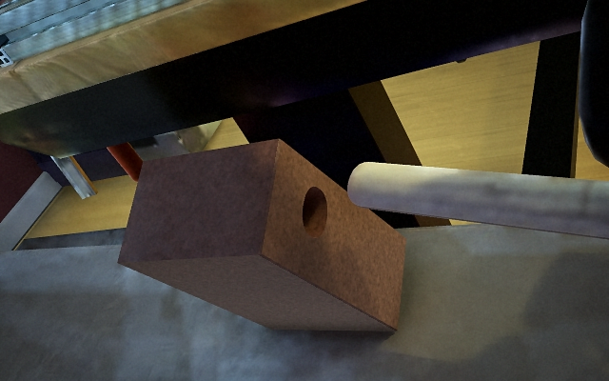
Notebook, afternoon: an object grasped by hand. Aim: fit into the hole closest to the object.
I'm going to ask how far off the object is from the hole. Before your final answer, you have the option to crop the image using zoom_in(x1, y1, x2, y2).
zoom_in(260, 80, 530, 350)
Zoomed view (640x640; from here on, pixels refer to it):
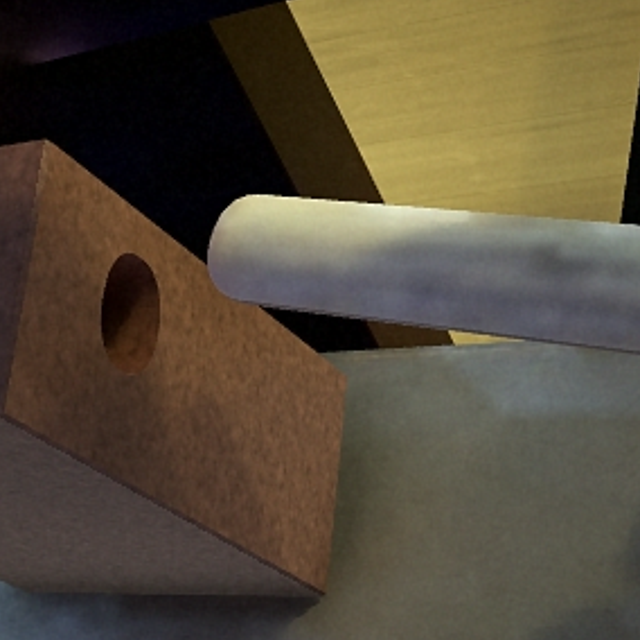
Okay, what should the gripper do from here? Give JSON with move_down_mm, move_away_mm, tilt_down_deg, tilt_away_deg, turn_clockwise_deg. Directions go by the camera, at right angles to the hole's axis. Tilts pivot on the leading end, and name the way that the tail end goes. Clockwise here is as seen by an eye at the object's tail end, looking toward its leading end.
{"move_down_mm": 6.1, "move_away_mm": -0.8, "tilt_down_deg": -11, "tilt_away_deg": 4, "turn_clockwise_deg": 0}
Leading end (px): [219, 245]
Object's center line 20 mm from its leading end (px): [395, 264]
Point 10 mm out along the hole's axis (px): [213, 306]
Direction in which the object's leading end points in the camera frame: [-0.80, -0.09, 0.60]
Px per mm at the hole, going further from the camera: 5.1
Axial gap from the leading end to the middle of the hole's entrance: 11 mm
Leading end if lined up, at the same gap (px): [222, 305]
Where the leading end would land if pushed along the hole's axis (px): [129, 256]
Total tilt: 11°
